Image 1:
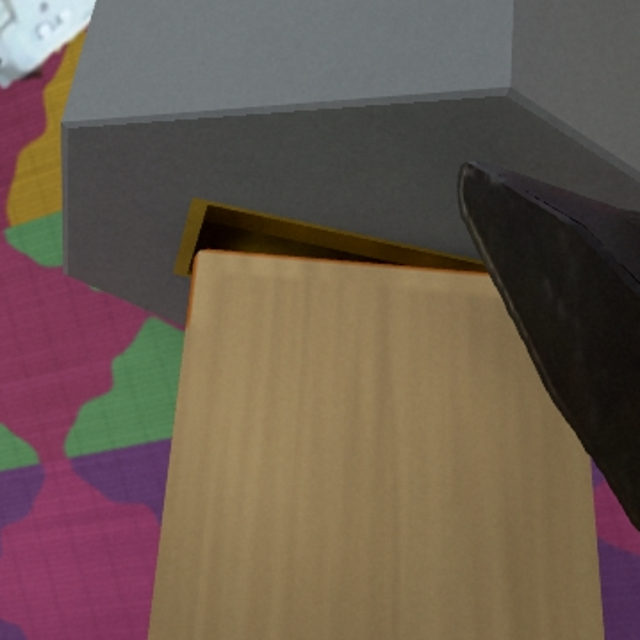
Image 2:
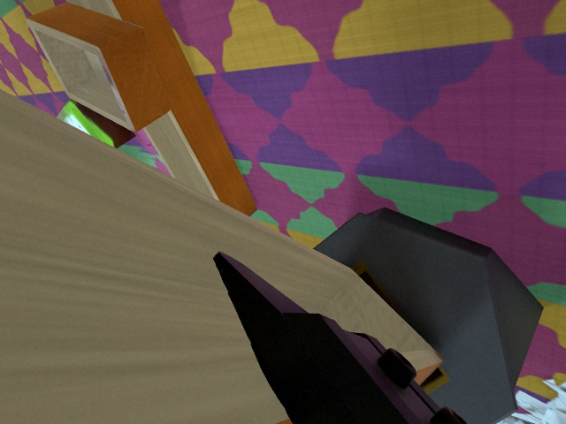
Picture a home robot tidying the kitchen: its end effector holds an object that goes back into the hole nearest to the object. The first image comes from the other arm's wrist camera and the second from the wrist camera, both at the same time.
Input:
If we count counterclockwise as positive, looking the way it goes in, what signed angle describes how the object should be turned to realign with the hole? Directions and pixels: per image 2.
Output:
-10°
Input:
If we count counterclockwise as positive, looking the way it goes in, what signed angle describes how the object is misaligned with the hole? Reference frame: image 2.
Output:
10°
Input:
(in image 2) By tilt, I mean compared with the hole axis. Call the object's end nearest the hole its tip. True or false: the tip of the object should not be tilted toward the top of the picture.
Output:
False
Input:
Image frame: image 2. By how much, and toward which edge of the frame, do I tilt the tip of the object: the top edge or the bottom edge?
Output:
3° toward the top edge
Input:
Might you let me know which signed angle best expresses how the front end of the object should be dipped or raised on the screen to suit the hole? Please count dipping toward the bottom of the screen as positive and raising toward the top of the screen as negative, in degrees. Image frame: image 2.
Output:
-3°
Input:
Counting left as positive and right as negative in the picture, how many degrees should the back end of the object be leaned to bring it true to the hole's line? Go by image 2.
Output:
-3°
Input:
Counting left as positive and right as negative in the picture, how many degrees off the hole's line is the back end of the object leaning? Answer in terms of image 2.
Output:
3°
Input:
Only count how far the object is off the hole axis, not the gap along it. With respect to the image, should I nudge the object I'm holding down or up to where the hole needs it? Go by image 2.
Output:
down
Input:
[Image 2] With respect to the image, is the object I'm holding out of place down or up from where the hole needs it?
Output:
up
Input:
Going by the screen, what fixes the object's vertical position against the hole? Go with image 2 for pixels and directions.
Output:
Bring it lower
